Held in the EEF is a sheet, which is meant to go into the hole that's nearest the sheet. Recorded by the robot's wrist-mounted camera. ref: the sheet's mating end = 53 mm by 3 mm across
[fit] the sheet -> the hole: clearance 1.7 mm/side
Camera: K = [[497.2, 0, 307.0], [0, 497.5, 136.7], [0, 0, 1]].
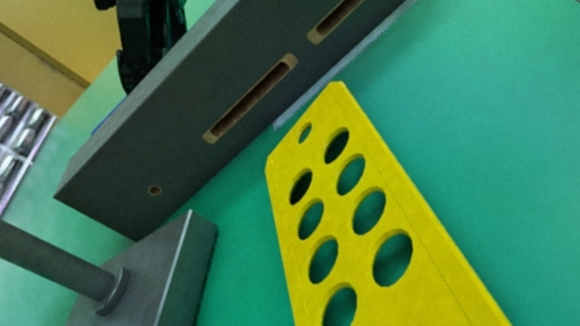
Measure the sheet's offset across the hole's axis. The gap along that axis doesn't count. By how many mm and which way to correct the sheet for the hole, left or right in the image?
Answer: 23.3 mm left
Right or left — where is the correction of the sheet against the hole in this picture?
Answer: Left
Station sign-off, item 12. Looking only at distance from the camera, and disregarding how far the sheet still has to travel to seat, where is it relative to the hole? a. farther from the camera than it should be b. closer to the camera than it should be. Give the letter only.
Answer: b
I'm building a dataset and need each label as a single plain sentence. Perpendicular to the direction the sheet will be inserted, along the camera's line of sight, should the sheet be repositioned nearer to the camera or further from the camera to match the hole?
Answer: It should be repositioned further from the camera.
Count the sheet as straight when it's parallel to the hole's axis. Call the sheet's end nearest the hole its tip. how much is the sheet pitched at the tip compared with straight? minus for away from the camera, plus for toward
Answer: -7°
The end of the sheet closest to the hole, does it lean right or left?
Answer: It leans left.
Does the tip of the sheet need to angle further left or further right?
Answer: Further right
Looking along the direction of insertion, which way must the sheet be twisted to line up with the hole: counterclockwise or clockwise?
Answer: clockwise
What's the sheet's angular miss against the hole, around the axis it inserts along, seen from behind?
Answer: 6 degrees counterclockwise
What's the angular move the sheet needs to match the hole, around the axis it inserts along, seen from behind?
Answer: 6 degrees clockwise
